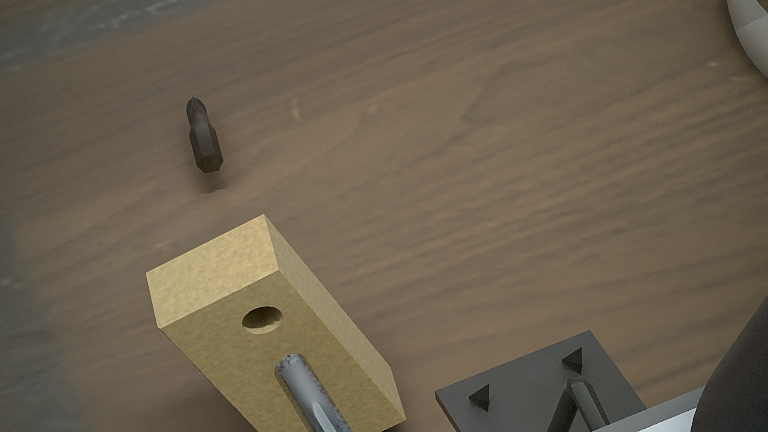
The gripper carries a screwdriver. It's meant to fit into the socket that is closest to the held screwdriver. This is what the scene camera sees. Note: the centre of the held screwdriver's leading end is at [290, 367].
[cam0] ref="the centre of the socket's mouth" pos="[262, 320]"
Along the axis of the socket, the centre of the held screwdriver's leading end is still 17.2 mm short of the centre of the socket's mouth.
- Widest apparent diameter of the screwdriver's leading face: 36 px
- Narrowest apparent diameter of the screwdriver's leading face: 25 px
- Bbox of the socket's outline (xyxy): [242, 306, 282, 334]
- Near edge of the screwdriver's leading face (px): [286, 355]
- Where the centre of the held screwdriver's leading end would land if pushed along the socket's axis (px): [275, 312]
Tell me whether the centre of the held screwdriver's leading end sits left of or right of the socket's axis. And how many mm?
Right, 3.5 mm
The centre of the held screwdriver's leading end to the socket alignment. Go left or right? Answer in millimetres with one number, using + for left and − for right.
3.5
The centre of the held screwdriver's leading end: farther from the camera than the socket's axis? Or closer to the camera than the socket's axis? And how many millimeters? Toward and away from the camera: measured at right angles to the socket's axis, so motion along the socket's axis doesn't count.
Closer, 1.7 mm
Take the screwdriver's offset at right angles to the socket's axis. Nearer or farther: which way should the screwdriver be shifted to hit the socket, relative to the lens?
Farther
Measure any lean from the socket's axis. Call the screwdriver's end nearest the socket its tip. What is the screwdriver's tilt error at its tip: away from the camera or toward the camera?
The tip is off by 7.8° away from the camera.
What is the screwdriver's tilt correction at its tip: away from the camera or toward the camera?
The tip needs 7.8° toward the camera.
